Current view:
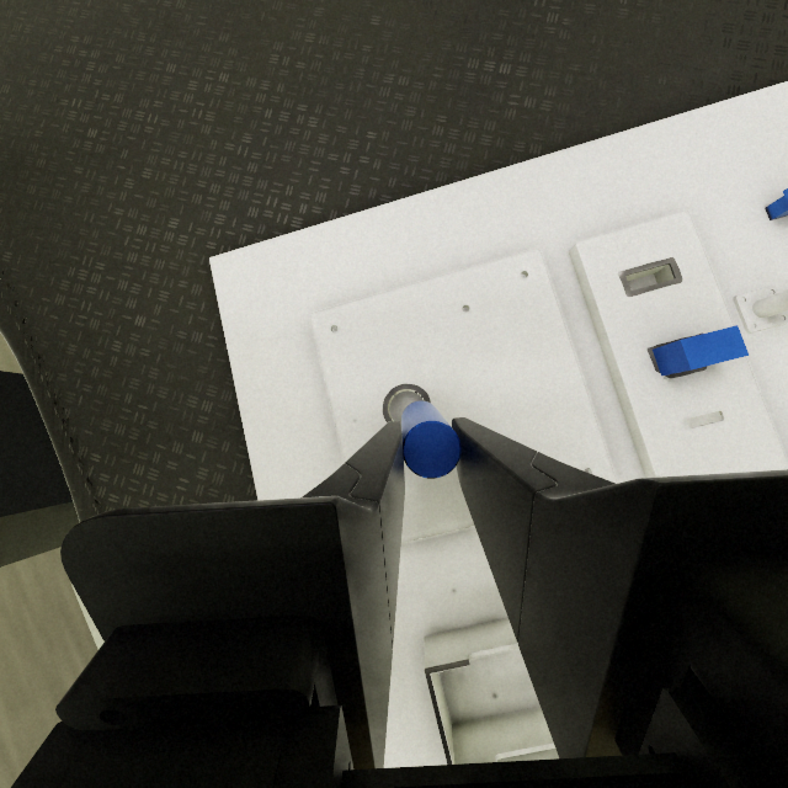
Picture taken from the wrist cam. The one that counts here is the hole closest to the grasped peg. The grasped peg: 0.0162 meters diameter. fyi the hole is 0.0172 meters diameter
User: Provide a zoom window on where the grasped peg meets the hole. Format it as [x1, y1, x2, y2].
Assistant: [360, 360, 490, 490]
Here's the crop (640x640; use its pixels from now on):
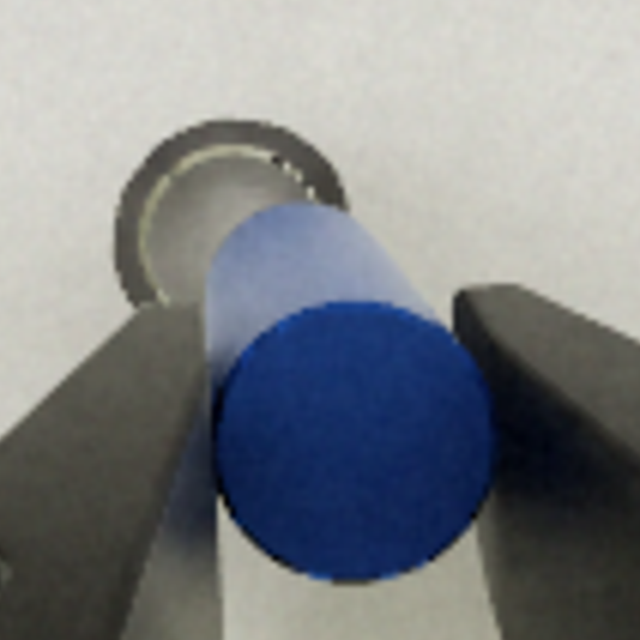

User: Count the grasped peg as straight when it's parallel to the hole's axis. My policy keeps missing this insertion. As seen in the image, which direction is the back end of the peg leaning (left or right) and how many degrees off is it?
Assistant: Right, 4 degrees

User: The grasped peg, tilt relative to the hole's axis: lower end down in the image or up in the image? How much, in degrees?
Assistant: Up, 11°

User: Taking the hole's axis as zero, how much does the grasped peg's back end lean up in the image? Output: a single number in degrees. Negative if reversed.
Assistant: -11

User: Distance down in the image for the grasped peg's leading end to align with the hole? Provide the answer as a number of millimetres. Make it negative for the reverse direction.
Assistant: -5

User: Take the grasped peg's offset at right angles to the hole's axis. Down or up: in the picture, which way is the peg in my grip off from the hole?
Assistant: down

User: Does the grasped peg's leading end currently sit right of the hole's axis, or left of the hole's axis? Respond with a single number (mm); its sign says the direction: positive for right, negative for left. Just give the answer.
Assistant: +6

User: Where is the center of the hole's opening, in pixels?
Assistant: (231, 238)

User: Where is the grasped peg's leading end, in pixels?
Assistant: (299, 295)

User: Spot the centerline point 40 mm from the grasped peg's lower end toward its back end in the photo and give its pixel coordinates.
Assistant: (340, 406)

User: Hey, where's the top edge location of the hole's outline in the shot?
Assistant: (231, 144)

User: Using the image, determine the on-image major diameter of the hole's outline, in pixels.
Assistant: 188 px

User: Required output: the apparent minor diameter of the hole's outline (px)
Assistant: 184 px

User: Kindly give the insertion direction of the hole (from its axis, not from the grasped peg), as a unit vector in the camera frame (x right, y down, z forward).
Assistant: [0.09, 0.10, 0.99]

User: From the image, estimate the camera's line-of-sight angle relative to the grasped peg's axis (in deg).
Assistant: 10°

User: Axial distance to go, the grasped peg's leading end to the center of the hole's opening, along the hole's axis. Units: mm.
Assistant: Can't tell exactly when looking along the axis: probably 0 to 13 mm. A side view would help.

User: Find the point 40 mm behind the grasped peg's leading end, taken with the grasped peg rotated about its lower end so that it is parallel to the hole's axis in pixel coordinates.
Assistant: (291, 281)

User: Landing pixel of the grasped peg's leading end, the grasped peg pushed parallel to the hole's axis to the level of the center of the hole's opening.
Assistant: (301, 297)

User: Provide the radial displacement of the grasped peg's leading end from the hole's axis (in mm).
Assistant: 8 mm
